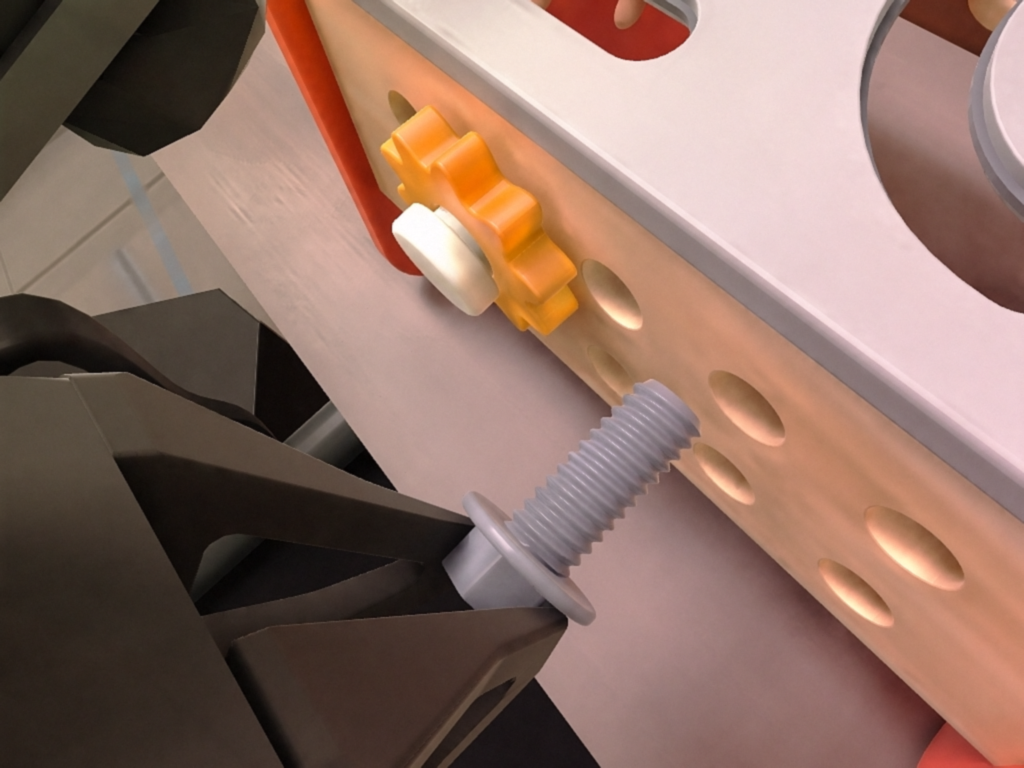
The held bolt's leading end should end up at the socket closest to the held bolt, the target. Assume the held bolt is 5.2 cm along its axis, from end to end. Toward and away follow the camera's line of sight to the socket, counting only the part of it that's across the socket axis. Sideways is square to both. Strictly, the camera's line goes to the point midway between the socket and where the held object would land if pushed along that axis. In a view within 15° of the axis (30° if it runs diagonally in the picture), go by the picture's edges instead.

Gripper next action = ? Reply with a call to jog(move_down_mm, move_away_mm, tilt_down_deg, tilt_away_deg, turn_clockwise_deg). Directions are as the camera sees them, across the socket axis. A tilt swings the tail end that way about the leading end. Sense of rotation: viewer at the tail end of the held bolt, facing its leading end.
jog(8.9, -5.5, -5, -11, 0)
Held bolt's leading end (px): [676, 403]
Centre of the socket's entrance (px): [745, 407]
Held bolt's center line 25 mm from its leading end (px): [585, 499]
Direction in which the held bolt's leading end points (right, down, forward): [0.70, -0.72, 0.04]
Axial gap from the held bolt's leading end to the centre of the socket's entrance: 7 mm
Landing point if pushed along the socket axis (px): [702, 380]
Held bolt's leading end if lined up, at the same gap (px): [719, 432]
